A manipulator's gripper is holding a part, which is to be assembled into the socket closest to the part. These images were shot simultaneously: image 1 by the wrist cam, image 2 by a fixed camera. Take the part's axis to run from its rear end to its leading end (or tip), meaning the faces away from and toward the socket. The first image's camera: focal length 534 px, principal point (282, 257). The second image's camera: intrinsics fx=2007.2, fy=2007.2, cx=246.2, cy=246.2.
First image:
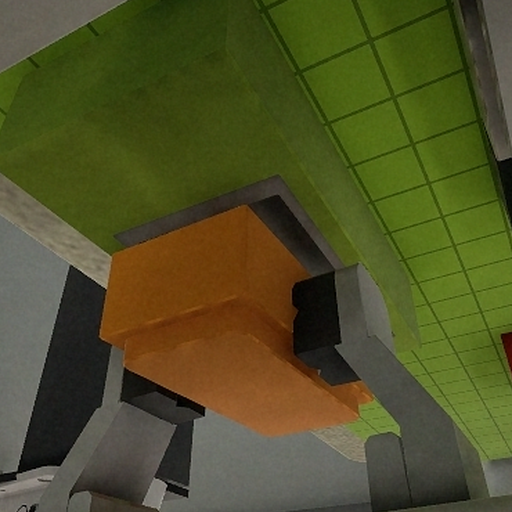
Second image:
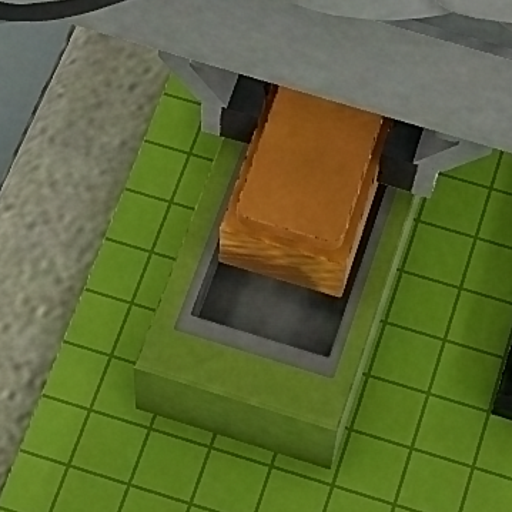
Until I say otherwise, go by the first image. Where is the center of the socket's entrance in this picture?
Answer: (275, 293)
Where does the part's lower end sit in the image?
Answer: (256, 299)
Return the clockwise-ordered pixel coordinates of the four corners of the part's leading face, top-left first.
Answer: (111, 253), (246, 202), (364, 333), (262, 359)
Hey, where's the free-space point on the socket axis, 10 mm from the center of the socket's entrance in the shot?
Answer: (276, 327)
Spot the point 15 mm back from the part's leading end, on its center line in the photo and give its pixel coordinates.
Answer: (257, 358)
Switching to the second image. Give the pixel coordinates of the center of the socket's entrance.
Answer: (300, 221)
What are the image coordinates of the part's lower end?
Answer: (316, 171)
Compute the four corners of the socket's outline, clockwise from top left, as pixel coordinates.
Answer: (273, 93), (405, 132), (328, 358), (189, 315)
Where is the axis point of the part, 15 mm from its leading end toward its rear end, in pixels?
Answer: (319, 143)
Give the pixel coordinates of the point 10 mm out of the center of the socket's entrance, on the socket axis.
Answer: (302, 202)
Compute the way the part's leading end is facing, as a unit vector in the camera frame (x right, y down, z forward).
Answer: [-0.02, 0.43, 0.90]
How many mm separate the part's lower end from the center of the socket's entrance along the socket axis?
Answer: 7.6 mm
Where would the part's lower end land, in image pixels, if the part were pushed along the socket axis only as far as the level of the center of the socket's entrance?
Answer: (314, 186)
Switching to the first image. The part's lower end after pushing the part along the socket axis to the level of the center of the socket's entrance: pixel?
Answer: (256, 272)
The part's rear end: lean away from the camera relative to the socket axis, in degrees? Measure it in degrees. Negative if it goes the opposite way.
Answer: 1
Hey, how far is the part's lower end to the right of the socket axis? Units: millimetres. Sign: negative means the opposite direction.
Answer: -4.8
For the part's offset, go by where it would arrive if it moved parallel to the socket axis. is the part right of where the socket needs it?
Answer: no
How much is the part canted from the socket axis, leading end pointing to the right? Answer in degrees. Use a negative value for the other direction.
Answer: -1
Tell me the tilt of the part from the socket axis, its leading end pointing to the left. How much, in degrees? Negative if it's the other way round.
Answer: 1
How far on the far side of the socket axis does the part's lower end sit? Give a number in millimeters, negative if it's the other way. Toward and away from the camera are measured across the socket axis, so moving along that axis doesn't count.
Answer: -10.0
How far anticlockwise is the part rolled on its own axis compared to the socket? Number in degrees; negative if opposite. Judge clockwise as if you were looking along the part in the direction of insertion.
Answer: 1
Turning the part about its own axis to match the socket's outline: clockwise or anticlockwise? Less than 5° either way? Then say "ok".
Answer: ok
